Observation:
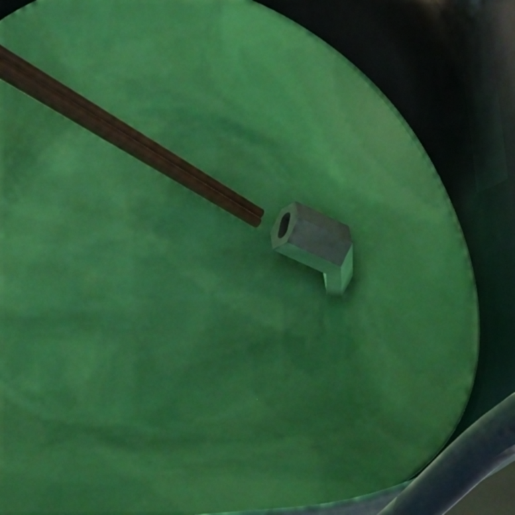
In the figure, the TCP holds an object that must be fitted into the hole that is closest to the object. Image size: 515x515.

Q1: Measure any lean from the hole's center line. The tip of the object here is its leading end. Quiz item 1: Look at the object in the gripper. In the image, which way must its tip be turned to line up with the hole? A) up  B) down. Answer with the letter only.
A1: A

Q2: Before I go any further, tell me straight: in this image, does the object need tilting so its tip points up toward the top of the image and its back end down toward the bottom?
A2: Yes

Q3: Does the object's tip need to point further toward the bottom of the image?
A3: No

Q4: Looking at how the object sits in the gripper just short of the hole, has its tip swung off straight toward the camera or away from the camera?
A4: Its tip has swung 2.6° toward the camera.

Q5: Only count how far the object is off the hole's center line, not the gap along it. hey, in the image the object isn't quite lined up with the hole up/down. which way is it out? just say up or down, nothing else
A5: down

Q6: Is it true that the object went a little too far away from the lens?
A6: Yes
